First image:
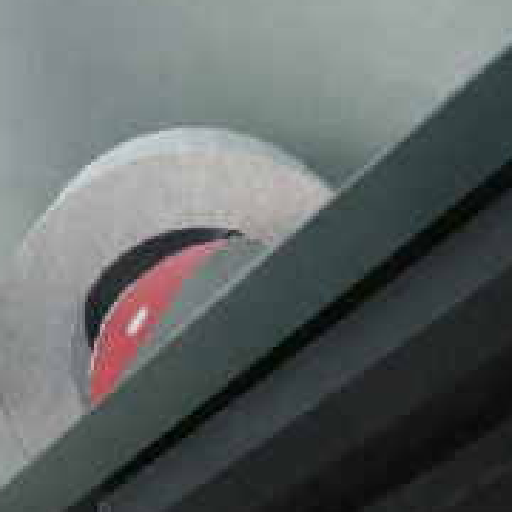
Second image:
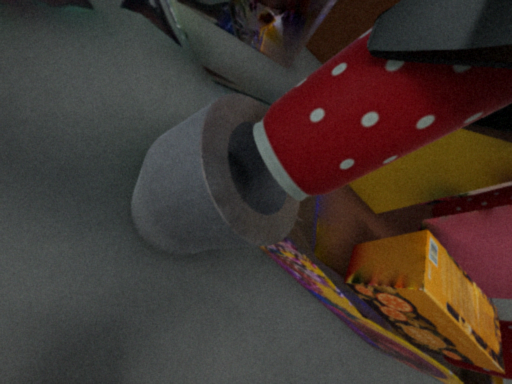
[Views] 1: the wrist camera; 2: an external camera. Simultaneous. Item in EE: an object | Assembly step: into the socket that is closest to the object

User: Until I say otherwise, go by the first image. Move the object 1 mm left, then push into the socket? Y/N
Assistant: No. Swing the object's rear end 17.4° left and 5.9° away from the camera, pivoting on its leading end. Then make that move, and push it straight in.
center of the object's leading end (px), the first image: [211, 377]
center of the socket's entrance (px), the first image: [204, 359]
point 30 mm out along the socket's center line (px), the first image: [209, 402]
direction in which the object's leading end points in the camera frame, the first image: [-0.49, 0.04, 0.87]
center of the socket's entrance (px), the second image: [262, 167]
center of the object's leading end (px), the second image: [281, 161]
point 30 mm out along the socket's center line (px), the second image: [306, 153]
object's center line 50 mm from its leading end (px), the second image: [365, 108]
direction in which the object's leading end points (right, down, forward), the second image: [-0.78, 0.45, 0.44]
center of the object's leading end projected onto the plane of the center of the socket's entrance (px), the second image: [263, 167]
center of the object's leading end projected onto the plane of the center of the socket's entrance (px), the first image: [208, 359]
